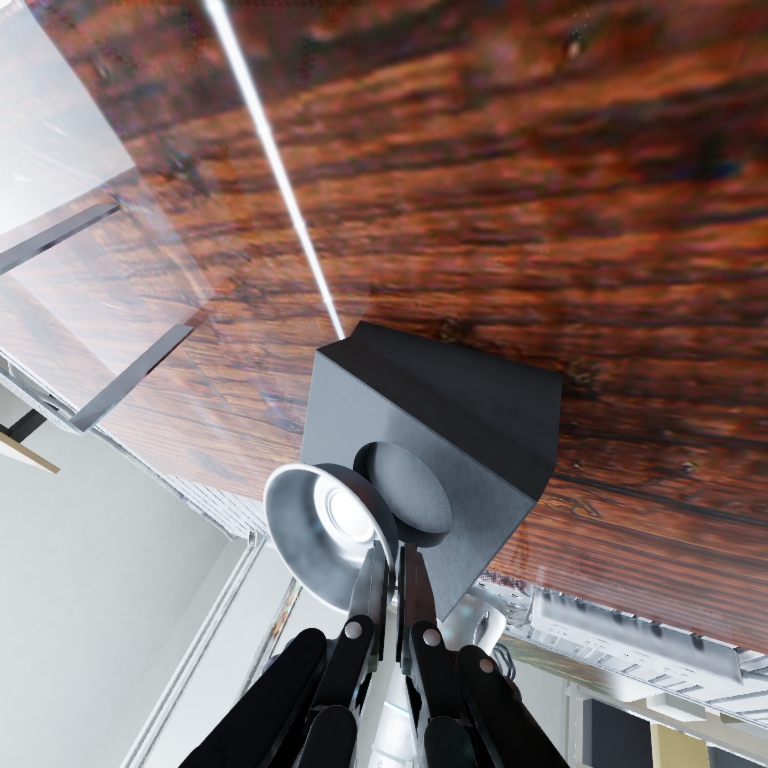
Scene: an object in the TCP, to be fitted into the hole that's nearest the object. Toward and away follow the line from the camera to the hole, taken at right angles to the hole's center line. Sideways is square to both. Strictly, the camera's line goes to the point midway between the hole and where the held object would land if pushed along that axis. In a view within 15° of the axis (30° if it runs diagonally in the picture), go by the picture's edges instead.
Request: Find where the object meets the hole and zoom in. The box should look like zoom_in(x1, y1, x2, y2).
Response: zoom_in(200, 310, 470, 580)
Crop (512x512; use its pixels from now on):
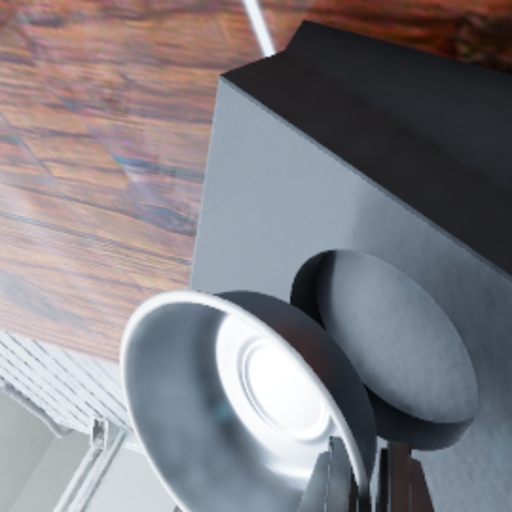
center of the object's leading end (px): (286, 388)
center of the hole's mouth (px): (375, 352)
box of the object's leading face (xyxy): [207, 291, 377, 482]
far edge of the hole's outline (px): (328, 393)
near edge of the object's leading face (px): (338, 337)
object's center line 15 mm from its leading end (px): (248, 423)
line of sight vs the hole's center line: 53 deg
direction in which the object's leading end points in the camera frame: [0.54, -0.28, 0.79]
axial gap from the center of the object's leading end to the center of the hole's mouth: 35.4 mm
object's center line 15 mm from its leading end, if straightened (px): (244, 425)
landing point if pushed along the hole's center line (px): (366, 316)
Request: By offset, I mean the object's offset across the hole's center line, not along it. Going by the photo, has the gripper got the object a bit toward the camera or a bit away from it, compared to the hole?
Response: A bit toward the camera, 8.2 mm.
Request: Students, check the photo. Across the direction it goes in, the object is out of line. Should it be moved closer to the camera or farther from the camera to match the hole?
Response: Farther
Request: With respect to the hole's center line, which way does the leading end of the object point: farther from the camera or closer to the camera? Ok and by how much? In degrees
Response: 7 deg farther
